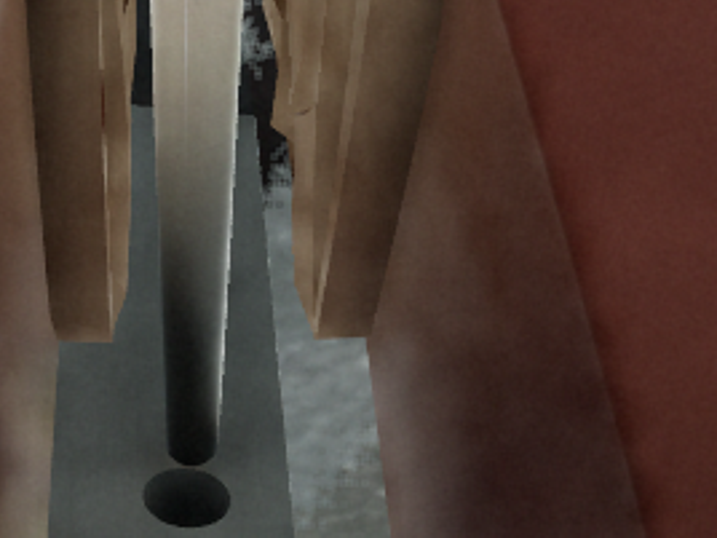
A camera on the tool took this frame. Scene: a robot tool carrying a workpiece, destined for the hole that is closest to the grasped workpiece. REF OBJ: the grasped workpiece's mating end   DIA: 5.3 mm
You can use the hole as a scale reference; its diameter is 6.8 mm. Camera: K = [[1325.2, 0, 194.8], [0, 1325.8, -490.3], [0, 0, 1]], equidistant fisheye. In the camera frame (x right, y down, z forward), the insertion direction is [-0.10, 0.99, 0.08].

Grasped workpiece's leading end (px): [191, 456]
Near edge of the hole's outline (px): [182, 527]
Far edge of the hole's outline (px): [191, 468]
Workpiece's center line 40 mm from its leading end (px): [195, 92]
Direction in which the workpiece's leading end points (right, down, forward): [-0.01, 0.97, 0.23]
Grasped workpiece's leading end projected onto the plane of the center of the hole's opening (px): [191, 458]
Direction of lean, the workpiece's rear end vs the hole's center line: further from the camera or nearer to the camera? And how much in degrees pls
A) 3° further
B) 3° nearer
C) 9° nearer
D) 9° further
C
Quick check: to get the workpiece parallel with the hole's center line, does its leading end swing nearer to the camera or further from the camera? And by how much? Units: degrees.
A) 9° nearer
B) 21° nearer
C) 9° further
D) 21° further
A
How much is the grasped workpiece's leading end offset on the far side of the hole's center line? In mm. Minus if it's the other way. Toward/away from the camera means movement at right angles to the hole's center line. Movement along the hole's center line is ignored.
4.7
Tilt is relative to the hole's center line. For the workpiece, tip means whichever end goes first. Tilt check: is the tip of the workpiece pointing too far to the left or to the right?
right
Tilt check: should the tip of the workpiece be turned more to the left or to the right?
left
